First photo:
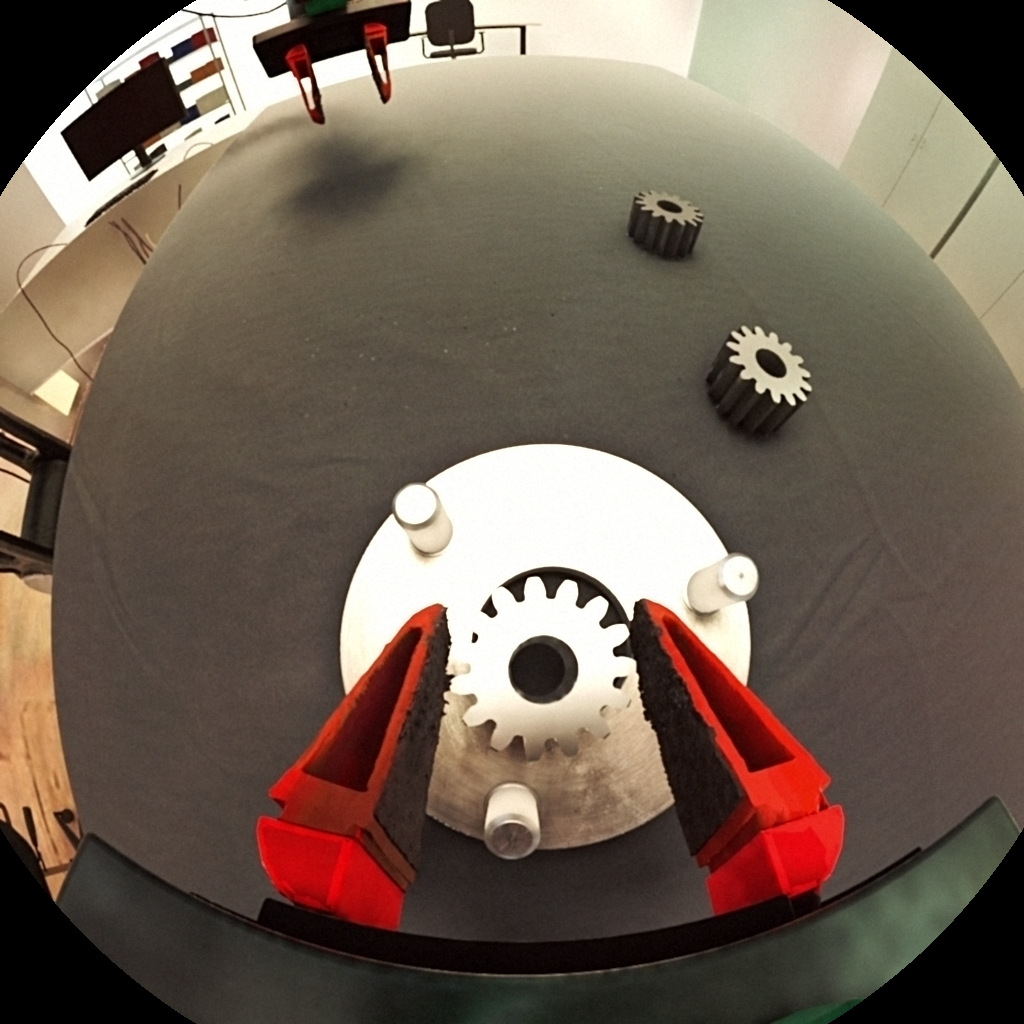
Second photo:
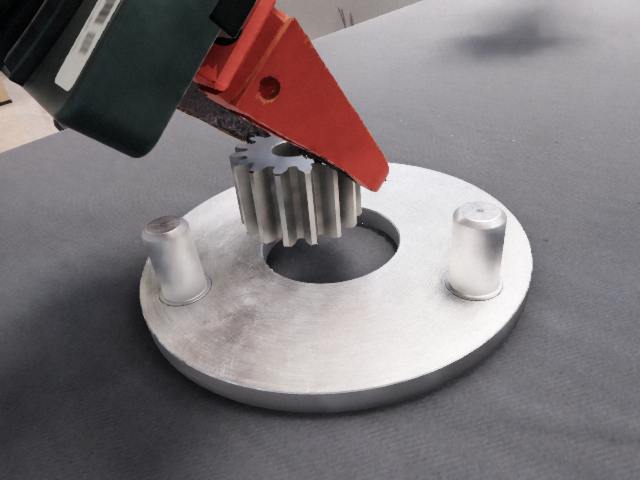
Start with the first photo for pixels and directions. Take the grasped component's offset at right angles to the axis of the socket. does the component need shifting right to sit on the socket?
yes

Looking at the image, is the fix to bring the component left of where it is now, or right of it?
The fix is to bring it right.

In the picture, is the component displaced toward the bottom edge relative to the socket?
Yes

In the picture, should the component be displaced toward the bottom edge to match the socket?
No

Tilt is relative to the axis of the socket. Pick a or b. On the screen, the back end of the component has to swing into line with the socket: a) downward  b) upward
a

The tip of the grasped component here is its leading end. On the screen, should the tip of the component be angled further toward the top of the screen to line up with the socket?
Yes
